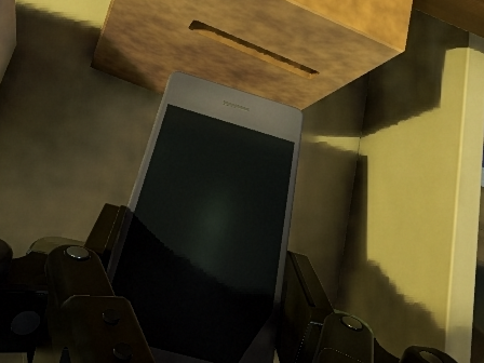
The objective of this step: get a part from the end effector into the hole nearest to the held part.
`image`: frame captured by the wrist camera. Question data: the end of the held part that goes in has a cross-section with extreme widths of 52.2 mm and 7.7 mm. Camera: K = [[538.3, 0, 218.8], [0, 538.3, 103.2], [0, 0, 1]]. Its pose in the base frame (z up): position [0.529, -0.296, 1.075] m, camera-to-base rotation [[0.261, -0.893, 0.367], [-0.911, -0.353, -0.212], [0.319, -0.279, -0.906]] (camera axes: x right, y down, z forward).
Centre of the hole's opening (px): [254, 50]
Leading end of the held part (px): [237, 93]
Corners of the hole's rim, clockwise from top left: [194, 19], [320, 72], [310, 79], [187, 28]
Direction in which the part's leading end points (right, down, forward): [0.19, -0.79, 0.59]
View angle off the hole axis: 62°
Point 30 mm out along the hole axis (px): [235, 122]
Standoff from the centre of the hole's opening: 17.2 mm
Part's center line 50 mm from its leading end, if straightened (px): [201, 223]
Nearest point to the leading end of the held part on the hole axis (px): [243, 90]
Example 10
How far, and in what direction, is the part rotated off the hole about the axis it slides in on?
8 degrees counterclockwise
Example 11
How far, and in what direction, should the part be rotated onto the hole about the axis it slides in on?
8 degrees clockwise
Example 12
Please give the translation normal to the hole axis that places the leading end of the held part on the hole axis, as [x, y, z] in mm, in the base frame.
[0.0, -0.8, 4.6]
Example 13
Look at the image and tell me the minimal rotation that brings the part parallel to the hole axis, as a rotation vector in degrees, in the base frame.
[0, -15, 1]
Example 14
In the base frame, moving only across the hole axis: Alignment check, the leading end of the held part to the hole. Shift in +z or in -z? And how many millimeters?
+z, 4.6 mm
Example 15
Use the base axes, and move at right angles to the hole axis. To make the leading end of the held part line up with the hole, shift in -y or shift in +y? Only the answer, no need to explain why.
-y
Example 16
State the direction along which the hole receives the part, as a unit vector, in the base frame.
[1.00, 0.00, 0.00]
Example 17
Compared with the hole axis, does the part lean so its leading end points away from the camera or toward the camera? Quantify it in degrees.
Away, 14°
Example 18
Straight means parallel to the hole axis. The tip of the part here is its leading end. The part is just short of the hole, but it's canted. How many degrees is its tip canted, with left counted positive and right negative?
+3°
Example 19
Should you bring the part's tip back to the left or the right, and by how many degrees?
The right, 3°
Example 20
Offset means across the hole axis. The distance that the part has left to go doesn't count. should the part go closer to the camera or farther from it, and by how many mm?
closer to the camera, 4.3 mm
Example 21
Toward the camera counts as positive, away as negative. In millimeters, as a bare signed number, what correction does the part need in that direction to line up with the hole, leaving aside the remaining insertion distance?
4.3
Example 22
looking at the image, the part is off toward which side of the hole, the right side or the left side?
the left side
